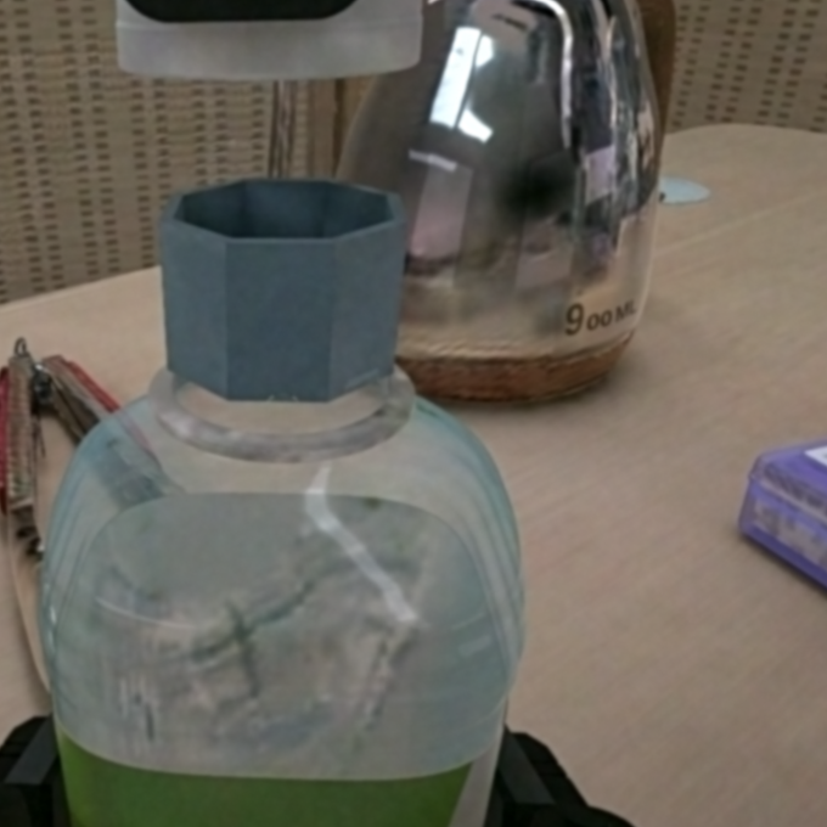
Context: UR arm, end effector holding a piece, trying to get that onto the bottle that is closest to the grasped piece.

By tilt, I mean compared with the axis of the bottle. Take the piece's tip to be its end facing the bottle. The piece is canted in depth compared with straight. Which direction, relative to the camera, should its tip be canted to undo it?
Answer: Away from the camera

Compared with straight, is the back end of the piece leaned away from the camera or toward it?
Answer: Away from the camera

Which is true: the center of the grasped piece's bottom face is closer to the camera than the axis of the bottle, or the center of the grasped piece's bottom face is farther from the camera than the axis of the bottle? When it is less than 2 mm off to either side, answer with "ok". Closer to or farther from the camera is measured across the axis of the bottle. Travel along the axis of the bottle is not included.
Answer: farther

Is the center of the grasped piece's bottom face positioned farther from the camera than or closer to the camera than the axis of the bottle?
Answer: farther

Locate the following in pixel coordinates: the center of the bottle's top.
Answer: (283, 206)

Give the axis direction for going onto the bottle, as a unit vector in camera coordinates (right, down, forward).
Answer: [0.02, 0.82, 0.57]

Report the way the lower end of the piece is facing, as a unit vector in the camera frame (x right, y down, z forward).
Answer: [0.02, 0.84, 0.55]

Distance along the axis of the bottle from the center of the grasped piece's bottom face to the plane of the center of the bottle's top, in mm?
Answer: 12.6 mm

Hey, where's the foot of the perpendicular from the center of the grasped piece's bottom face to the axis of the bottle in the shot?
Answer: (285, 75)

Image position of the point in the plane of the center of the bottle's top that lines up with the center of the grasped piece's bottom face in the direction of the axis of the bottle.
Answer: (267, 185)
